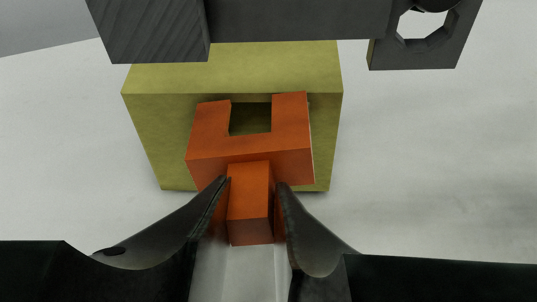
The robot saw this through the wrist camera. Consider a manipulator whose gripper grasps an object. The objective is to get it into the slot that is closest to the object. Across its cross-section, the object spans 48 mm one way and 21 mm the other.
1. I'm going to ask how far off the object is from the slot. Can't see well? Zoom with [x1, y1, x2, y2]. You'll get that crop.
[90, 0, 370, 280]
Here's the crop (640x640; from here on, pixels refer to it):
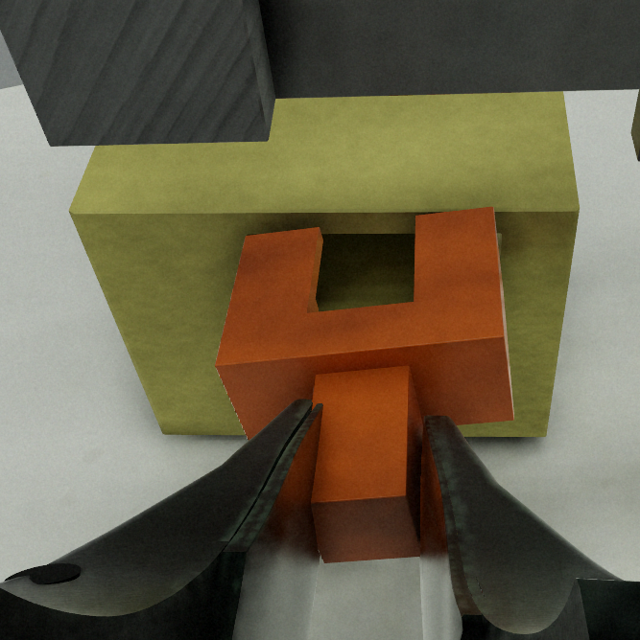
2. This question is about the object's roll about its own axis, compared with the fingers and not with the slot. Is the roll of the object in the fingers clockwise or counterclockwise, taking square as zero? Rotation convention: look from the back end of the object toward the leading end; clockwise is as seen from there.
Counterclockwise
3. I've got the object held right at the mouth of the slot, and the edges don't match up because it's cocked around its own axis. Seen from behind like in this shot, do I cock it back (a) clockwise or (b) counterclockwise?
a
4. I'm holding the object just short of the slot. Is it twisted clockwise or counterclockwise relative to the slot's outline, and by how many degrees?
Counterclockwise, 7 degrees.
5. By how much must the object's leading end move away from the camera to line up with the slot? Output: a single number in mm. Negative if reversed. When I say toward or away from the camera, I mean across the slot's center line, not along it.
9.9
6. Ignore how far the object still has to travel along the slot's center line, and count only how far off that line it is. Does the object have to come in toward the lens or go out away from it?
out
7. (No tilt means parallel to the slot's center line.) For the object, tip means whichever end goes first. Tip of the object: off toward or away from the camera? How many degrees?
Away, 5°
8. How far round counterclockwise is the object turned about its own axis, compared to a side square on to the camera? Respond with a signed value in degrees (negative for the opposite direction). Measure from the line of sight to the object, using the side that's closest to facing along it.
13
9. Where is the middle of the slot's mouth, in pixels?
(376, 276)
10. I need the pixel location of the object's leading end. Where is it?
(377, 262)
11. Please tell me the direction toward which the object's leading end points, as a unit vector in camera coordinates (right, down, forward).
[0.02, -0.70, 0.71]
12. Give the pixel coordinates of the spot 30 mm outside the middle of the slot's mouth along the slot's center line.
(368, 389)
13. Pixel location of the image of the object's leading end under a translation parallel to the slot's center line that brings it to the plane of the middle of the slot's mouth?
(378, 242)
